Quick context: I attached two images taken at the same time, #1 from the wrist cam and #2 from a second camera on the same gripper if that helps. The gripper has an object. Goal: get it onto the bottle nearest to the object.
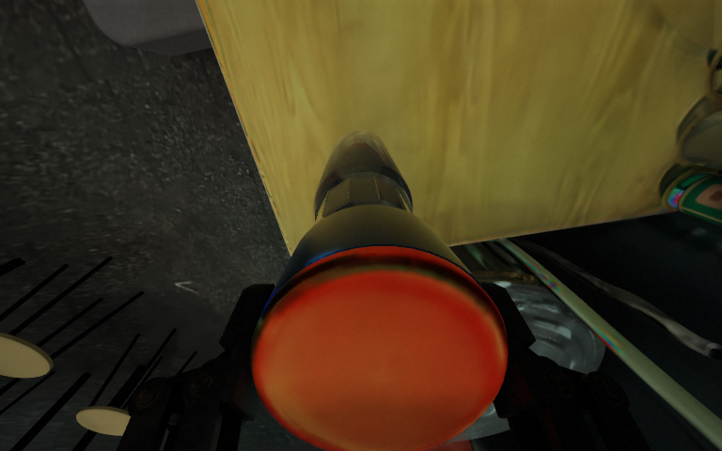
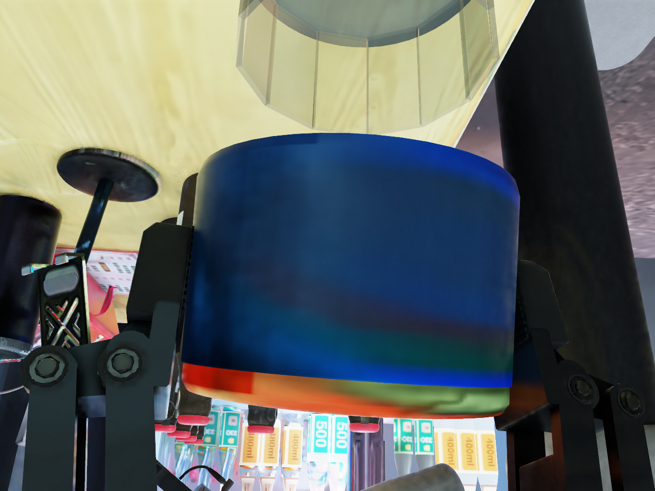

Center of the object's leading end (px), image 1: (370, 281)
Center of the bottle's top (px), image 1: (365, 248)
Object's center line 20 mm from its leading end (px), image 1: (374, 315)
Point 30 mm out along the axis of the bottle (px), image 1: (369, 291)
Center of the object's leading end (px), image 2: (356, 191)
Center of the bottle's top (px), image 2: (365, 62)
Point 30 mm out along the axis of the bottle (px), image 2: (364, 185)
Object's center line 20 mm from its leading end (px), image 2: (349, 289)
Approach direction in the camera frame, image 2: [0.03, -0.92, 0.38]
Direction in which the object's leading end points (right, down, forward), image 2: [0.07, -0.98, 0.18]
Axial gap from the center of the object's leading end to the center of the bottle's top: 29 mm
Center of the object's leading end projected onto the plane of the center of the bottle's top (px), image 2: (357, 76)
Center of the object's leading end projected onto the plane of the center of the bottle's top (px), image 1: (366, 240)
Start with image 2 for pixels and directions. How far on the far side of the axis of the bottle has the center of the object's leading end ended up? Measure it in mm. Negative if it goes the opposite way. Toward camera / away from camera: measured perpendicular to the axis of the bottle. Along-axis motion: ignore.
+4
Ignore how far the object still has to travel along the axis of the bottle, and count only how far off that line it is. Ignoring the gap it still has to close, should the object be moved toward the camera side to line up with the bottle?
Yes
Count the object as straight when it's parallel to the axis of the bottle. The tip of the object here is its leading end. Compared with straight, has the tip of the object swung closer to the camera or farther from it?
closer
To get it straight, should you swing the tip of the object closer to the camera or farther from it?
farther
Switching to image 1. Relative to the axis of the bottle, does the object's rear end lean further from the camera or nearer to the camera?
Nearer
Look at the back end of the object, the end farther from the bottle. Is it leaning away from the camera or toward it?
Toward it
